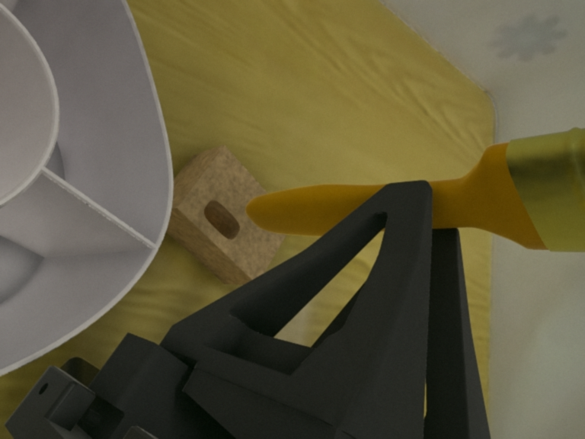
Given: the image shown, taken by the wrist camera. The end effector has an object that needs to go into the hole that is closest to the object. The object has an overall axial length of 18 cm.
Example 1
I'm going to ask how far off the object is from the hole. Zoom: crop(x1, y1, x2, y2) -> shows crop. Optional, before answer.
crop(130, 100, 360, 330)
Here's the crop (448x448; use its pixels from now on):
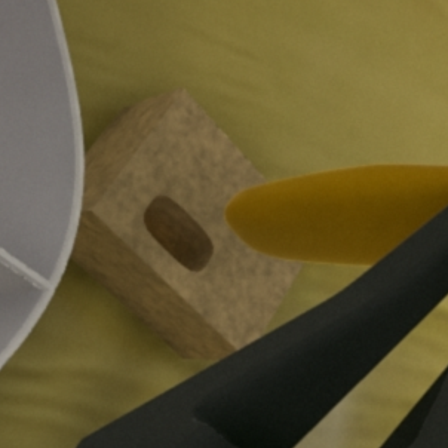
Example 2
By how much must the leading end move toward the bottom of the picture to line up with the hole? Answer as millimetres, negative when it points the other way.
0.0
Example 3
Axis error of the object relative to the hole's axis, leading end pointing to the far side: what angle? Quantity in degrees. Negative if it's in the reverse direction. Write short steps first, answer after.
If it were straight, the object would be seen about 38° from end-on
It's seen about 37° from end-on
Its back end leans 38 - 37 = 1° to the near side, so its leading end points to the far side
So: 1
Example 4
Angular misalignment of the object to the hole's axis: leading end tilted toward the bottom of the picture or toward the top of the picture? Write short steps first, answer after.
Leading end at x=238, y=225
50 mm back along its center line: x=406, y=215
If it were straight, that would be at x=407, y=201
The difference has a component of 14.1 px toward the bottom of the picture
At about 5.5 px/mm, that's 14.1 / 5.5 = 2.6 mm
Its back end leans asin(2.6 / 50) = 3° that way, so its leading end points toward the top of the picture
So: Up
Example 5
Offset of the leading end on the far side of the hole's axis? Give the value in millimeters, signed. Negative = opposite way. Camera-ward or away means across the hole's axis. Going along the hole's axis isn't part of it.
-6.5
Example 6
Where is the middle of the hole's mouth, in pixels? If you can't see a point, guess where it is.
x=179, y=234
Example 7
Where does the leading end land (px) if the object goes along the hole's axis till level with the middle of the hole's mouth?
x=157, y=237
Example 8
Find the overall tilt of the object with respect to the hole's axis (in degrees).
3
